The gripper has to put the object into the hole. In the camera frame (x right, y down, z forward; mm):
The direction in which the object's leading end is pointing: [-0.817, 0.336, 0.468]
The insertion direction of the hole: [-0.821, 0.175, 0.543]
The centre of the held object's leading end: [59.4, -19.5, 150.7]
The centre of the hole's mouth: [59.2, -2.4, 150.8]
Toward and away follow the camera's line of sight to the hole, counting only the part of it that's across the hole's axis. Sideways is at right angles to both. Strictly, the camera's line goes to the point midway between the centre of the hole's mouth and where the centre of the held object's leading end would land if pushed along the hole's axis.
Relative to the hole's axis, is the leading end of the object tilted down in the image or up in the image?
Down
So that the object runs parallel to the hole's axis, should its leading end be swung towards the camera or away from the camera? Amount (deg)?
Away, 5 degrees
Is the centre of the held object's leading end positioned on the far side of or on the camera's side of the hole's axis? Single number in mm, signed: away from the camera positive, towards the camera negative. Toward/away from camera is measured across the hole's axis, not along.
2
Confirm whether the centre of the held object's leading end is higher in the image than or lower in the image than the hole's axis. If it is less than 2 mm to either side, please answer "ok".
Higher
